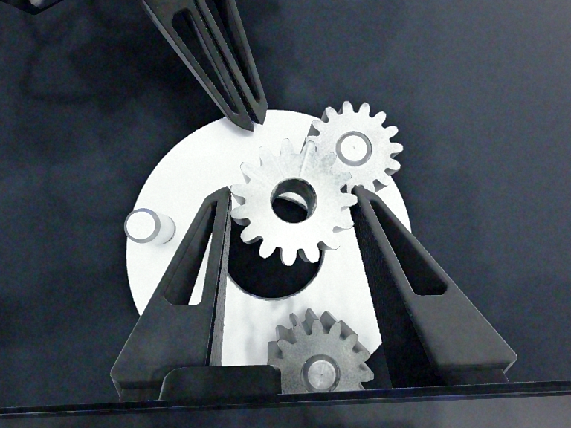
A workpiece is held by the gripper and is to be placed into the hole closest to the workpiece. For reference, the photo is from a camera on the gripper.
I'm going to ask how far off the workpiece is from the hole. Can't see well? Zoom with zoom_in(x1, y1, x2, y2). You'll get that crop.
zoom_in(150, 110, 400, 360)
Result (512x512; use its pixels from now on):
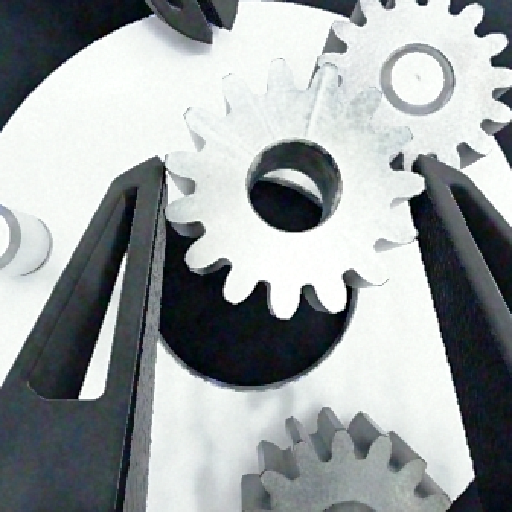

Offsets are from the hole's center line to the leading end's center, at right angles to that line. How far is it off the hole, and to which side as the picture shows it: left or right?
6.3 mm to the right

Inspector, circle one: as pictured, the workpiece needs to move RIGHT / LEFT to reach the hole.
Left

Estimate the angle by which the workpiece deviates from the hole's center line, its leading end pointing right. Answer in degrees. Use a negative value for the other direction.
0

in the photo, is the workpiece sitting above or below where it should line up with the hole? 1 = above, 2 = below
1

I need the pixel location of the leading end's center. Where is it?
(285, 206)

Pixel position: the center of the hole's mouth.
(251, 280)

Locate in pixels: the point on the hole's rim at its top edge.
(251, 174)

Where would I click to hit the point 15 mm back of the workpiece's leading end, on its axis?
(289, 195)

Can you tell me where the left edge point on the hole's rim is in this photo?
(142, 280)

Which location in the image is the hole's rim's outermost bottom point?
(250, 391)

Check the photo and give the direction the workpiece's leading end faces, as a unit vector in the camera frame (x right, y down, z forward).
[-0.05, 0.12, 0.99]

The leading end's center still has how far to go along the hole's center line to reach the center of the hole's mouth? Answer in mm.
Hard to tell when looking along the axis: roughly 14 to 31 mm. A look from the side would settle it.

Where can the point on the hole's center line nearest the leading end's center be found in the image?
(252, 279)

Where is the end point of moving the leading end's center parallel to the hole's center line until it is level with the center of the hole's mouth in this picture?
(278, 220)
